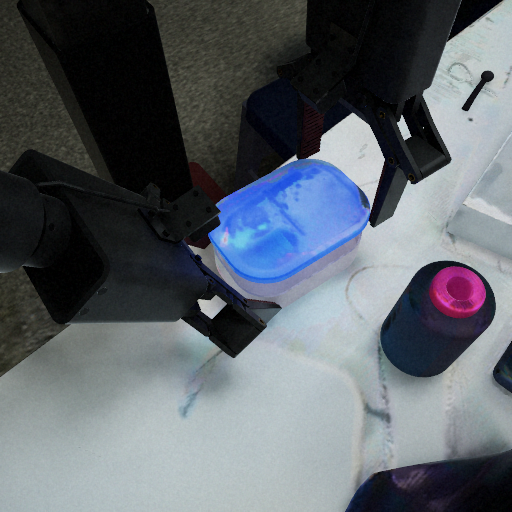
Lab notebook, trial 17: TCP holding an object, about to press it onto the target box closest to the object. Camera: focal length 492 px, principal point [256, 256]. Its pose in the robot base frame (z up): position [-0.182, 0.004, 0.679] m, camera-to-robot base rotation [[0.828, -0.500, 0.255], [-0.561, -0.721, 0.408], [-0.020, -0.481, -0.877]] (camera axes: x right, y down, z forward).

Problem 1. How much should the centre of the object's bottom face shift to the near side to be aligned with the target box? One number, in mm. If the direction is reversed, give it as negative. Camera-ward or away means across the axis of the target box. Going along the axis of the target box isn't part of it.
1
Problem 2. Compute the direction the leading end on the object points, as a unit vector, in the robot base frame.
[-0.02, -0.09, -1.00]
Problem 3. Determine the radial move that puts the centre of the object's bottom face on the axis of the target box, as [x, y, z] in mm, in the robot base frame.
[-0.2, -0.8, 0.0]
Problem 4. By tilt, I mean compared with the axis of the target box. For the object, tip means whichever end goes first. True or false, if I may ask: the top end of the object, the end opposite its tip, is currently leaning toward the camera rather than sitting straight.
False
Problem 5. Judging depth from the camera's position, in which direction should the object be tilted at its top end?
Toward the camera's position
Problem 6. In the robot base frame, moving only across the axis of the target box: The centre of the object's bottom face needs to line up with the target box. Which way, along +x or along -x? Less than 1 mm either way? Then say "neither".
neither
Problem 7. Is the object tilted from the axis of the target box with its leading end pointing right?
yes
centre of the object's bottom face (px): [288, 218]
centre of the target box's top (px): [287, 234]
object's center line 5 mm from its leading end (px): [288, 214]
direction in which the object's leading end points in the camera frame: [0.06, 0.55, 0.83]
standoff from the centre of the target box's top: 25 mm
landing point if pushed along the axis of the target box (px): [287, 233]
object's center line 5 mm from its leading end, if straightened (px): [288, 214]
